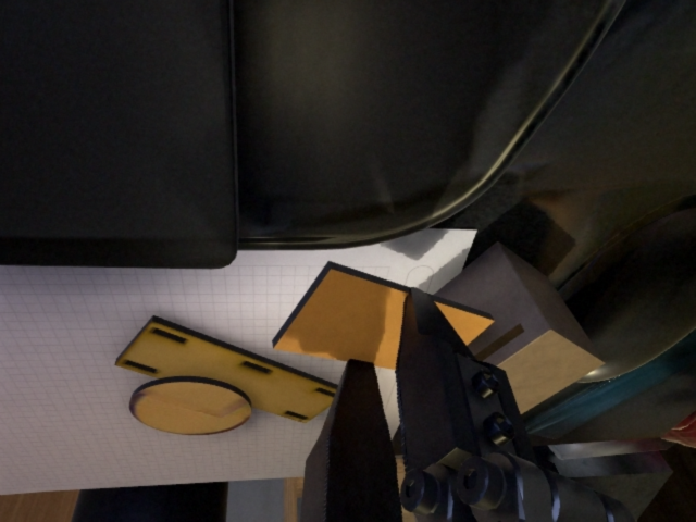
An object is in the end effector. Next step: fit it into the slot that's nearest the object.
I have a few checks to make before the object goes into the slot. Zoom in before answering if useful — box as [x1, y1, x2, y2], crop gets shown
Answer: [190, 130, 580, 520]
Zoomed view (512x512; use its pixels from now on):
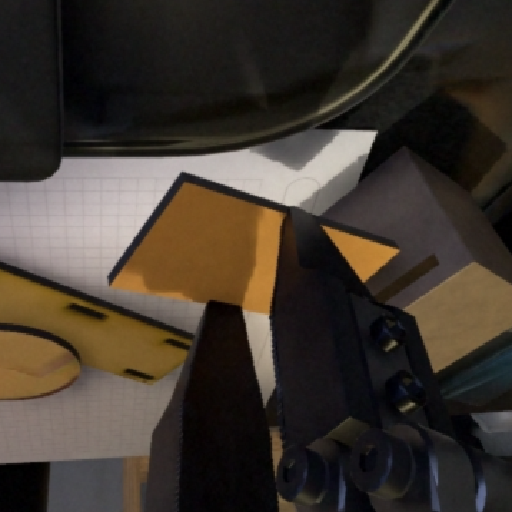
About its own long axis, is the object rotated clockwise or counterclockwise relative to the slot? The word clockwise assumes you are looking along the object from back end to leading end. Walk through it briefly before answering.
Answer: Across its leading end, its midline runs from (319, 319) to (397, 245)
Matched to the slot, that would run from (318, 317) to (398, 247)
So it's rolled about 2° counterclockwise
Answer: Counterclockwise
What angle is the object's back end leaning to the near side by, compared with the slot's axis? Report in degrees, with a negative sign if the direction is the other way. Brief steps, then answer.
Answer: If it were straight, the object would be seen about 42° from end-on
It's seen about 43° from end-on
Its back end leans 43 - 42 = 1° to the far side, so its leading end points to the near side
Answer: -1
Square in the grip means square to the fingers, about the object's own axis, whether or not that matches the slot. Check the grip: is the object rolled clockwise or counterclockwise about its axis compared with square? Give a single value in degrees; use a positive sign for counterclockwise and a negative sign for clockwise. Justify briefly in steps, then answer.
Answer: Across its leading end, its midline runs from (319, 319) to (397, 245)
Square in the fingers, that would run from (319, 318) to (397, 245)
So it's rolled about 1° counterclockwise
Answer: +1
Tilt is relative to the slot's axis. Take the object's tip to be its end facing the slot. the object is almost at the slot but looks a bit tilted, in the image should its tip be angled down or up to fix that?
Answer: its tip should be angled down.
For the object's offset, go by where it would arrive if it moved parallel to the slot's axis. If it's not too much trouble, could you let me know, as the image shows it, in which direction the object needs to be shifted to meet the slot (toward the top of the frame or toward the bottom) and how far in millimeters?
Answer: Toward the top of the frame, 1.7 mm
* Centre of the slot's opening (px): (388, 292)
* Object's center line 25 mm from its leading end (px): (281, 265)
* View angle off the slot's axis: 40 deg
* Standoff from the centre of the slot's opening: 12.1 mm
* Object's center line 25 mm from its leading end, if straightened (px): (288, 250)
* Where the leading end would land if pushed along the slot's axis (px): (385, 298)
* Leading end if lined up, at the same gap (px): (359, 277)
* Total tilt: 9 deg
